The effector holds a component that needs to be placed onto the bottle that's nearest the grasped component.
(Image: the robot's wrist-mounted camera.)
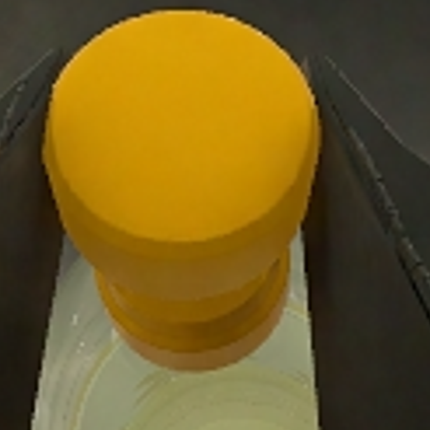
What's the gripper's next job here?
Tilt the component's top 3° to the left and 3° away from the viewer, pivoting on its bottom. Move the component 3.4 mm away from the viewer. Then push it straight on.
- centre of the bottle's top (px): [188, 235]
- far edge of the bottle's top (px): [175, 156]
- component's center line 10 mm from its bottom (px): [181, 141]
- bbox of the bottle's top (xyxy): [101, 157, 276, 323]
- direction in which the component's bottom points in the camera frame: [0.01, 0.55, 0.84]
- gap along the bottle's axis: 26.4 mm
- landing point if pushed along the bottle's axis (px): [195, 256]
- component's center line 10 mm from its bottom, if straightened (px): [176, 137]
